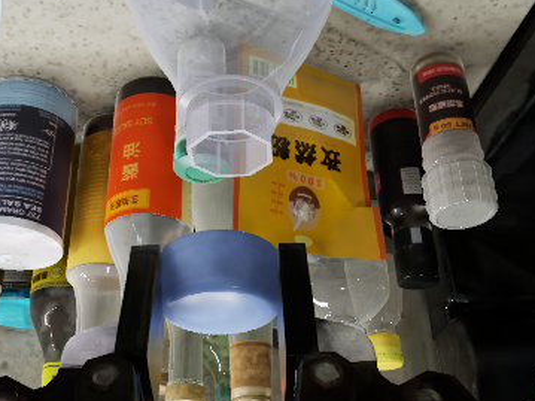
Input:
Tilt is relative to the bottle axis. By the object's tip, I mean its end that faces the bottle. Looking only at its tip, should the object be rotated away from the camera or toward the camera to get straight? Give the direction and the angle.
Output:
Toward the camera, 5°
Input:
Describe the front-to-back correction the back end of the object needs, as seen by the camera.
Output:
Leaning away from the camera
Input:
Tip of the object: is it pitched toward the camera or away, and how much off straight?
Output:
Away, 5°
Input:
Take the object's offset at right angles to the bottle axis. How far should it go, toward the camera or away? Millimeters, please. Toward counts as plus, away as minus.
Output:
-4 mm
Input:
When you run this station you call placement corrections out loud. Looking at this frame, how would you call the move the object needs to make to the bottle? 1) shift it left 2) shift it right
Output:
2
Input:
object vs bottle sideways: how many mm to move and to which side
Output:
3 mm, right
